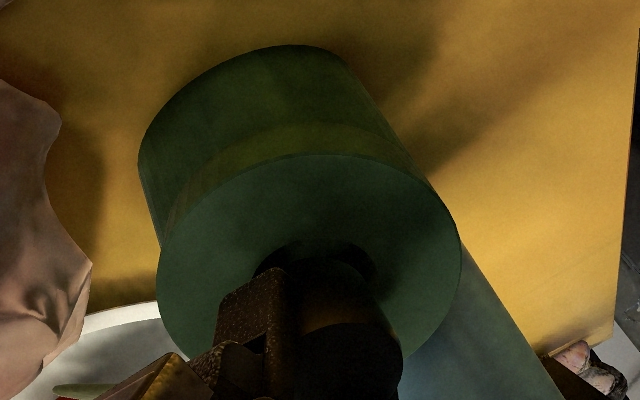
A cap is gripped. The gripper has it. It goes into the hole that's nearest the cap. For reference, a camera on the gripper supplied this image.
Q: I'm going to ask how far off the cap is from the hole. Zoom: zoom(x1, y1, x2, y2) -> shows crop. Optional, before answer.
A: zoom(170, 150, 420, 400)
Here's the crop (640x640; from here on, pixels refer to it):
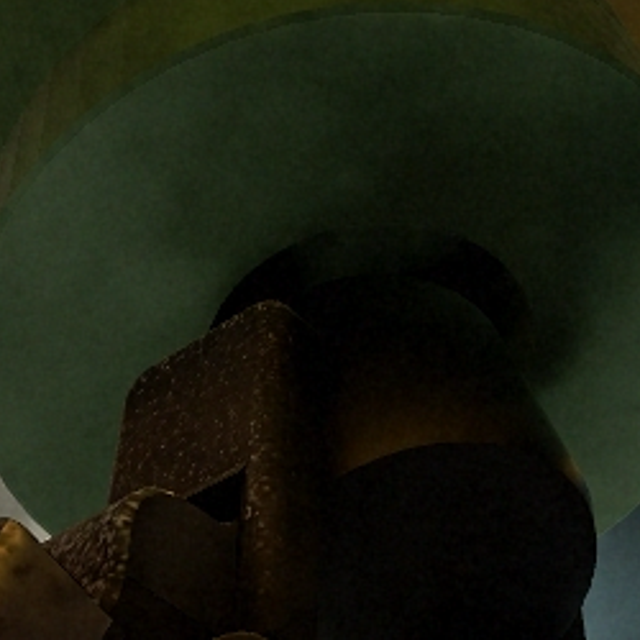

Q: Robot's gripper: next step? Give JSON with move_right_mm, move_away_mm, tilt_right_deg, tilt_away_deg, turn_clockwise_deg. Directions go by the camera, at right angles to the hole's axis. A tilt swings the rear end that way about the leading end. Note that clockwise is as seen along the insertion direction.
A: {"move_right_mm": 3.0, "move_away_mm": -3.9, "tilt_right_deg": -7, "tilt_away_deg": 4, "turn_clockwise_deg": 0}
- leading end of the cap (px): [355, 415]
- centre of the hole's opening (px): [371, 362]
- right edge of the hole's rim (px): [536, 328]
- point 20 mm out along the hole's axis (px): [399, 491]
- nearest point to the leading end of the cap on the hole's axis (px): [376, 384]
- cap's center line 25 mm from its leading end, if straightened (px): [388, 592]
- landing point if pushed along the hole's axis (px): [351, 393]
